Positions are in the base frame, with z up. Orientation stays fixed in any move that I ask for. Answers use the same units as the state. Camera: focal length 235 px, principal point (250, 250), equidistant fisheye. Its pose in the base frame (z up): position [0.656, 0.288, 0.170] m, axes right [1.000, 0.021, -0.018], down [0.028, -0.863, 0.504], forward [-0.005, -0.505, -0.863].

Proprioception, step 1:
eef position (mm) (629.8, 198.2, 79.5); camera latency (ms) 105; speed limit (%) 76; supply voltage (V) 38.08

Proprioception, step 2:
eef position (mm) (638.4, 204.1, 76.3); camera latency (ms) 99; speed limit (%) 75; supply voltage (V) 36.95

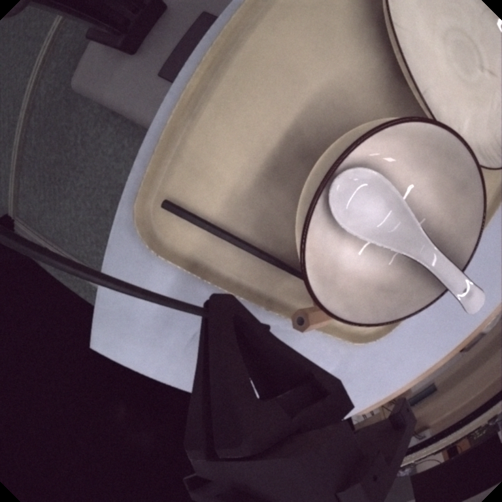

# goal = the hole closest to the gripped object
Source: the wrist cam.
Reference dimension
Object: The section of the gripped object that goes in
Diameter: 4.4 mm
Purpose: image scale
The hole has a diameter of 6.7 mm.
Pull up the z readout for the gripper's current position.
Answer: 76.3 mm

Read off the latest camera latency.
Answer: 99 ms

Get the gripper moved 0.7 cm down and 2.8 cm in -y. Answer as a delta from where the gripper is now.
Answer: (0.0, -28.0, -7.0)

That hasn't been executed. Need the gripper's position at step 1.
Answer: (629.8, 198.2, 79.5)
